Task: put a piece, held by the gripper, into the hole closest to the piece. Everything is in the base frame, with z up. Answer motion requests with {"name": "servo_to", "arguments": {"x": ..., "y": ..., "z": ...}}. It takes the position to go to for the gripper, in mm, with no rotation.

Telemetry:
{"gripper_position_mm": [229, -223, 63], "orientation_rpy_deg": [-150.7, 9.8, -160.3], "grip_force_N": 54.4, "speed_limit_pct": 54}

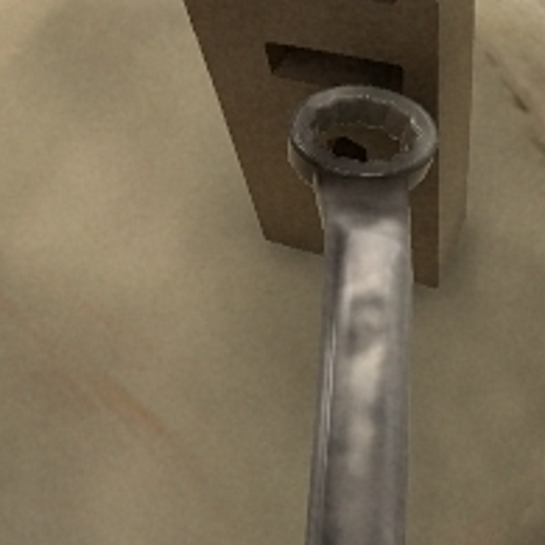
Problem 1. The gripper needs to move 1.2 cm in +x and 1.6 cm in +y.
{"name": "servo_to", "arguments": {"x": 241, "y": -207, "z": 63}}
